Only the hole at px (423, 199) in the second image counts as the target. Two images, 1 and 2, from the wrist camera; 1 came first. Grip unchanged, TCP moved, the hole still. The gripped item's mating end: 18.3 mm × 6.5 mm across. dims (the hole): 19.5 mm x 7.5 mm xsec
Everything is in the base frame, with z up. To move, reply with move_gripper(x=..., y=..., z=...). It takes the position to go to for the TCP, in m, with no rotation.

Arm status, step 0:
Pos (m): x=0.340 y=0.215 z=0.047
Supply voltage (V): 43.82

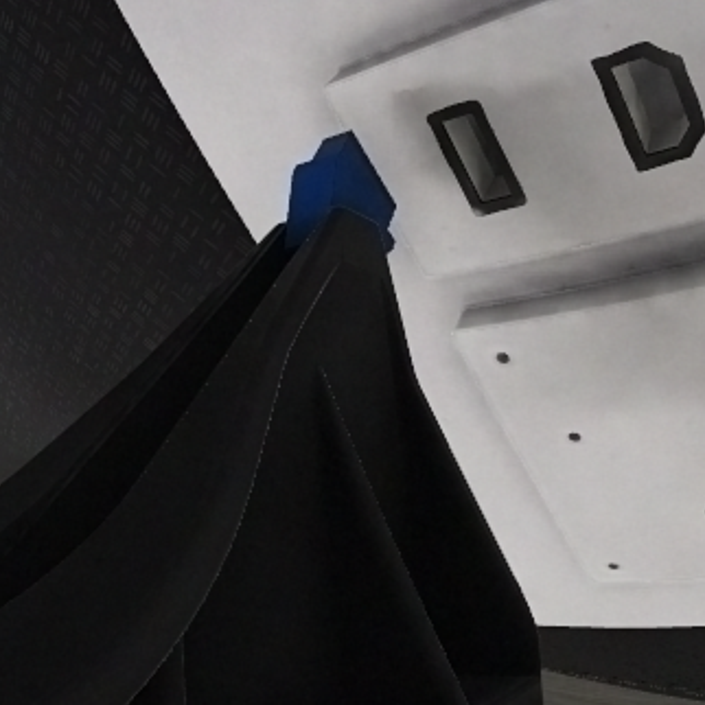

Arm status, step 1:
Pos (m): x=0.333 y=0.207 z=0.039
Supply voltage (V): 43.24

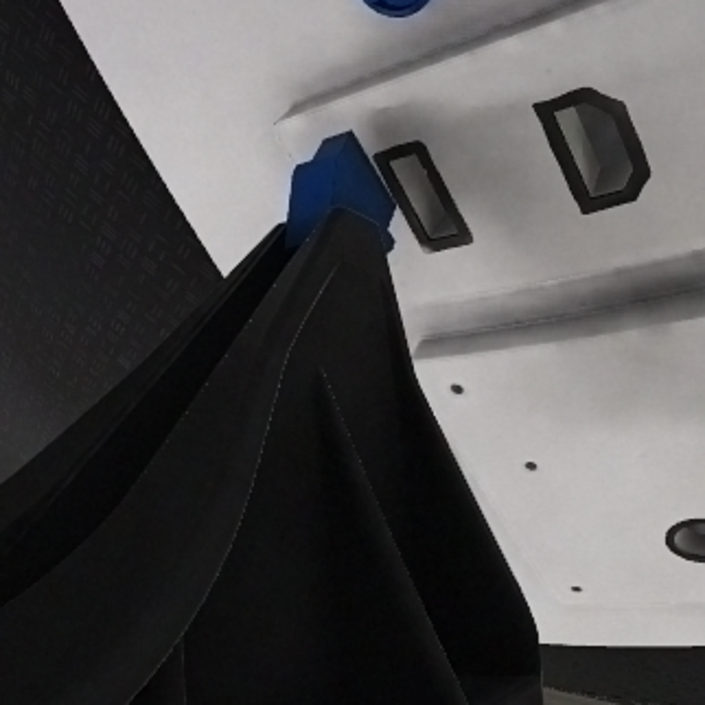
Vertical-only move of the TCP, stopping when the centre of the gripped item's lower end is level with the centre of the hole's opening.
move_gripper(x=0.333, y=0.207, z=0.032)
